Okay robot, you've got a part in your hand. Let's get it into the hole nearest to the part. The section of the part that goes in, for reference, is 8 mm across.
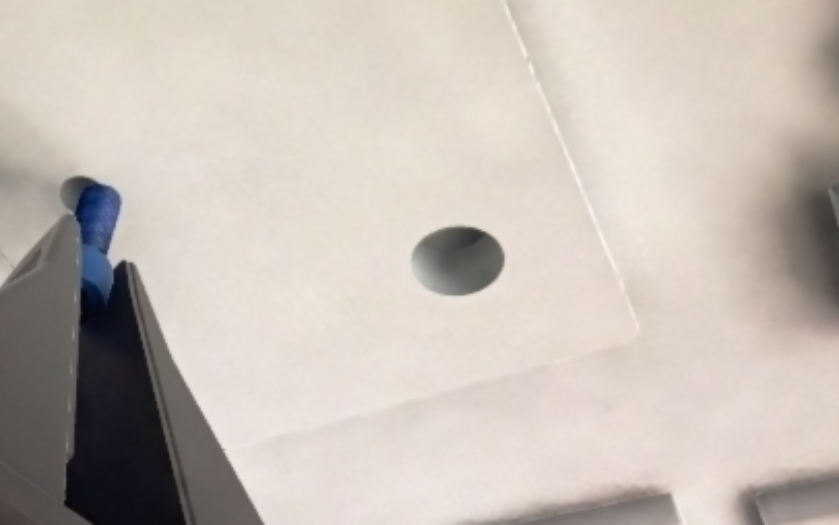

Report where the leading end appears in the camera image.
x=101, y=200

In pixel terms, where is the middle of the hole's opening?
x=82, y=196

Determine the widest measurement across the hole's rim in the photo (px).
47

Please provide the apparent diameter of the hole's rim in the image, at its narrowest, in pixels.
37

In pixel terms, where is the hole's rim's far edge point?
x=77, y=213

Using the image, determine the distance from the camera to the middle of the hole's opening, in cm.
18.8 cm

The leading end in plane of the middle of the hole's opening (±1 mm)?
Yes

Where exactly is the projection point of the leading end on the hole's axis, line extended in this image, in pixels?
x=82, y=196

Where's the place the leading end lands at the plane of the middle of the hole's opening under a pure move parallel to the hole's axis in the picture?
x=101, y=199

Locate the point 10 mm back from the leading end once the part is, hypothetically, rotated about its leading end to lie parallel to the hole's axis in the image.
x=91, y=232
